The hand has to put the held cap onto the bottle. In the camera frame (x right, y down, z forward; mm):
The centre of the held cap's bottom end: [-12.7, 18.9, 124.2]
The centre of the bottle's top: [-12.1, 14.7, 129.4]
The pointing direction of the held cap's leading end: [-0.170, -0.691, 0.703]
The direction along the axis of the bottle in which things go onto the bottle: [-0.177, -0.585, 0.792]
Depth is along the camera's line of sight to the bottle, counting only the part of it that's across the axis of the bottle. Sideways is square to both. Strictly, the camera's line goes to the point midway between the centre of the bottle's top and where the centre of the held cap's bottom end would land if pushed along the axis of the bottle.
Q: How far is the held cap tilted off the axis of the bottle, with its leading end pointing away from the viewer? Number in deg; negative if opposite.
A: -7.9
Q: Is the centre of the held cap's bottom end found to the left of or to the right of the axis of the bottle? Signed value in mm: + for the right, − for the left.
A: -2
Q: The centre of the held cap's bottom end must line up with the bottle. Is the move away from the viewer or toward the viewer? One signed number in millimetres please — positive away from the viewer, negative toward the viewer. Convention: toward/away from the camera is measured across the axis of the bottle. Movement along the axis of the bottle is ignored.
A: 0
